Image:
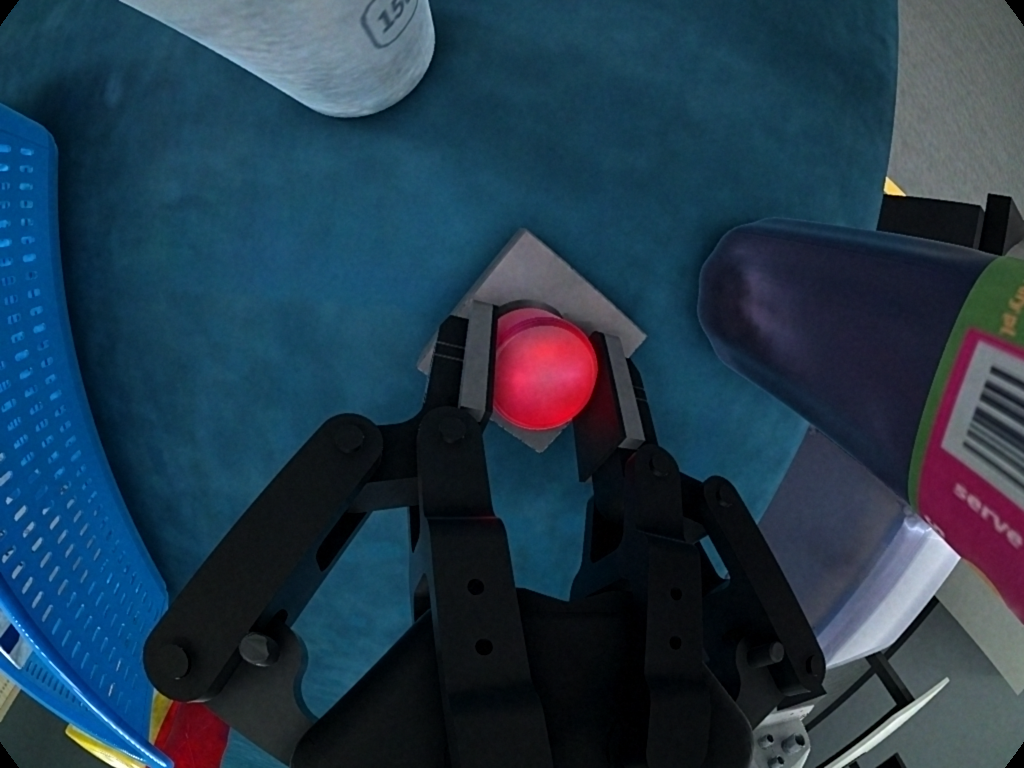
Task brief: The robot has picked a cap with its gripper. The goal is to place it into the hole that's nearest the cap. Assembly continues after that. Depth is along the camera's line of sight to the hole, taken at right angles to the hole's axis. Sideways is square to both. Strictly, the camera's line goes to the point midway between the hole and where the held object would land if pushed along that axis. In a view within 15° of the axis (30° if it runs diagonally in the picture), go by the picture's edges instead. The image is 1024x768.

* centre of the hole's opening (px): (524, 349)
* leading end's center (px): (528, 358)
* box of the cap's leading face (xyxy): [477, 308, 576, 406]
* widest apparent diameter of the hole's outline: 101 px
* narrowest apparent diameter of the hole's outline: 95 px
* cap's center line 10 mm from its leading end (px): (536, 367)
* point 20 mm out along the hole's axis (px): (533, 371)
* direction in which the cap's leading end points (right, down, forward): [-0.17, -0.29, 0.94]
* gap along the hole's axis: 9.6 mm
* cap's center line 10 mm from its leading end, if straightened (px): (532, 370)
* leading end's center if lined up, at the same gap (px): (528, 359)
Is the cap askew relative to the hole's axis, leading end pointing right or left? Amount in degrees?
6° left
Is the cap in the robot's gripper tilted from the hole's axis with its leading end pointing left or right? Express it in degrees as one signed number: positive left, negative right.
+6
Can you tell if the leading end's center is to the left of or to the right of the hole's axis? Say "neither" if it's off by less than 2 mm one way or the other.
neither
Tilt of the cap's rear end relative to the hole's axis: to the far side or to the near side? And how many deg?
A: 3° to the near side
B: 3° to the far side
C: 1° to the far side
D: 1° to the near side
A
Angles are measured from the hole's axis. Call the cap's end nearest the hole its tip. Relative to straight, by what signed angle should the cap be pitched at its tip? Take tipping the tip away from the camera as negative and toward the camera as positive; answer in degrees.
+3°
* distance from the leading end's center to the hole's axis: 0.1 mm
